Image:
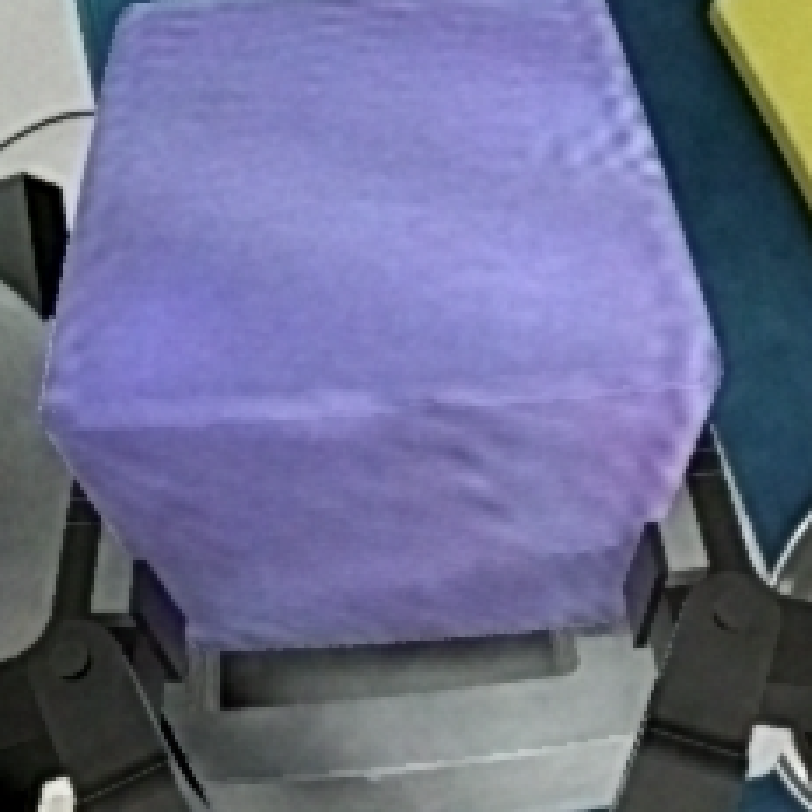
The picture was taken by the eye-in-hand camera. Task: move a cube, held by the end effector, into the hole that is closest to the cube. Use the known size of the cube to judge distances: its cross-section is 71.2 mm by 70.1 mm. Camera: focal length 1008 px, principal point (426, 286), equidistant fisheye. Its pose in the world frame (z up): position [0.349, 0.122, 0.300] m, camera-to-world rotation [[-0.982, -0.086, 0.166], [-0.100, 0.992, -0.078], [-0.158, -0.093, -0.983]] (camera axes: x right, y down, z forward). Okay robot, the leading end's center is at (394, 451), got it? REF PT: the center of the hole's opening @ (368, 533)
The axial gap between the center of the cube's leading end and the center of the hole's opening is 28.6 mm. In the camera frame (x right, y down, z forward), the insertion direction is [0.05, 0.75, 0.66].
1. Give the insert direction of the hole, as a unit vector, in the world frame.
[0.00, 0.69, -0.72]

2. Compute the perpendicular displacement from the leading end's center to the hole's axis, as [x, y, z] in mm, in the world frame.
[7.5, -0.7, -0.7]

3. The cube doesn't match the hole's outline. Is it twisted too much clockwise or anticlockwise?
clockwise

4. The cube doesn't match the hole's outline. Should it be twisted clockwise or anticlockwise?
anticlockwise

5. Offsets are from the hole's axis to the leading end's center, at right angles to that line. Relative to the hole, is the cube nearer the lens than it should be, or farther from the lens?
Nearer

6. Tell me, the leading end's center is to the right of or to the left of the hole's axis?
right

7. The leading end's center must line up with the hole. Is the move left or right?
left

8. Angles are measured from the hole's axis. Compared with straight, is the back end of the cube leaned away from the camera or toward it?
Toward the camera

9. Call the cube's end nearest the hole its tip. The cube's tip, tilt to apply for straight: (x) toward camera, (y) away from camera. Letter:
x
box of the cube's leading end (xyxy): [190, 279, 625, 654]
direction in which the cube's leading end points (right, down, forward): [0.02, 0.62, 0.78]
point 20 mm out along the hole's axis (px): (358, 471)
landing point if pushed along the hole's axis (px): (404, 542)
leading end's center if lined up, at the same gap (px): (353, 442)
